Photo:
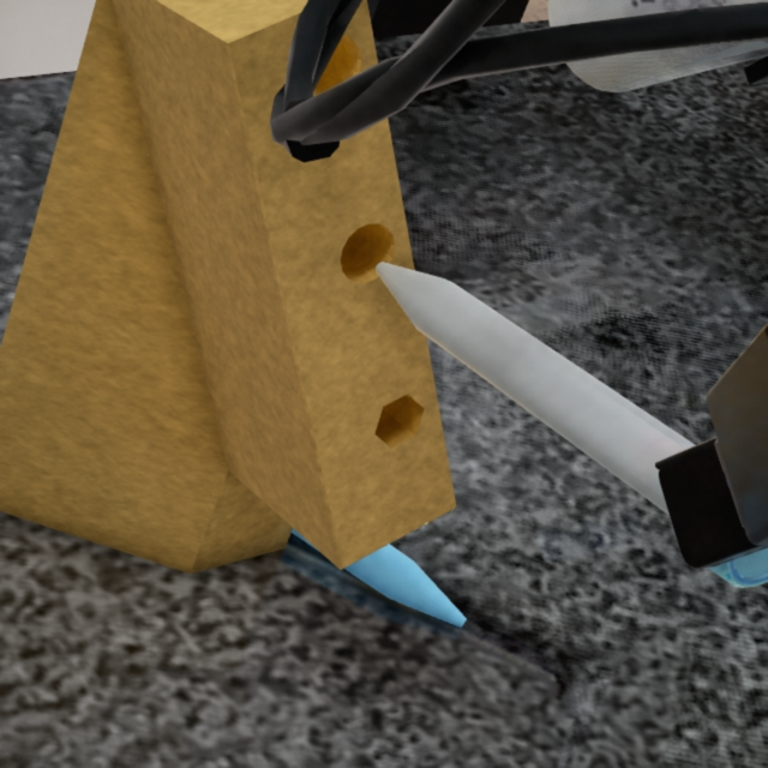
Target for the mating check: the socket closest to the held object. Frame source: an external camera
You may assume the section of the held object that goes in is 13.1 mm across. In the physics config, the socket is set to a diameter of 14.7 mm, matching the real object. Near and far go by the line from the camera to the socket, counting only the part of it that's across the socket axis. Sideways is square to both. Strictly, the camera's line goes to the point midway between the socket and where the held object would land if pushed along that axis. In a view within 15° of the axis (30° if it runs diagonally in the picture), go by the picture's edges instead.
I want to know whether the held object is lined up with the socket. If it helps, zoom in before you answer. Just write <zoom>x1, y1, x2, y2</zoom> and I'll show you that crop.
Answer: <zoom>280, 150, 530, 400</zoom>
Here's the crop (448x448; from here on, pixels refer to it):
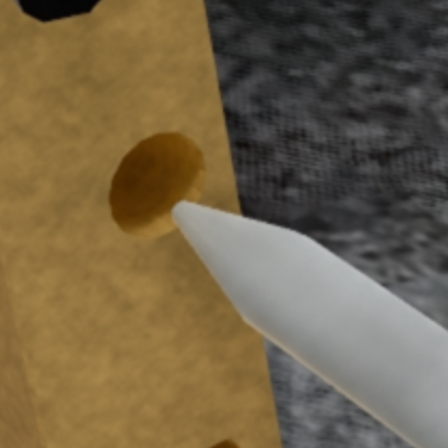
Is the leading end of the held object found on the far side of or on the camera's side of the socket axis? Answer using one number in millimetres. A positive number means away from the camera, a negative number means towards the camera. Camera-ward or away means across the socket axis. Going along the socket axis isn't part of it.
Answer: 1.9
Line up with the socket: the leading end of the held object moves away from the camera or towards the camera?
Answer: Towards
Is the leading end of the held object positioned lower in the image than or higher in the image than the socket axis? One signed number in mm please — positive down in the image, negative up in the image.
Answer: 1.1
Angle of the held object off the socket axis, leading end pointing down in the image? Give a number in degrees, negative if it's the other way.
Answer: -1
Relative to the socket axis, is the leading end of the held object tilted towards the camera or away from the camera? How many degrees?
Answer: Towards, 1°
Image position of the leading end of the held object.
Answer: (180, 211)
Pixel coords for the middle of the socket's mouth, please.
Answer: (157, 185)
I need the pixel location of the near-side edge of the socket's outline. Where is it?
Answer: (120, 160)
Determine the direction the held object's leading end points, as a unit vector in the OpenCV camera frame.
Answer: [-0.55, -0.42, 0.72]
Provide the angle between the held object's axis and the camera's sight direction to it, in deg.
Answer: 42°
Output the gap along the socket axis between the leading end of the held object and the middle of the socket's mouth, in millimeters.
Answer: 4.5 mm
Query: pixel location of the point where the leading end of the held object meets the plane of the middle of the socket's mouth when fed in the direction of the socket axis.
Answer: (162, 198)
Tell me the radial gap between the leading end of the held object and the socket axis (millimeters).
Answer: 2.2 mm
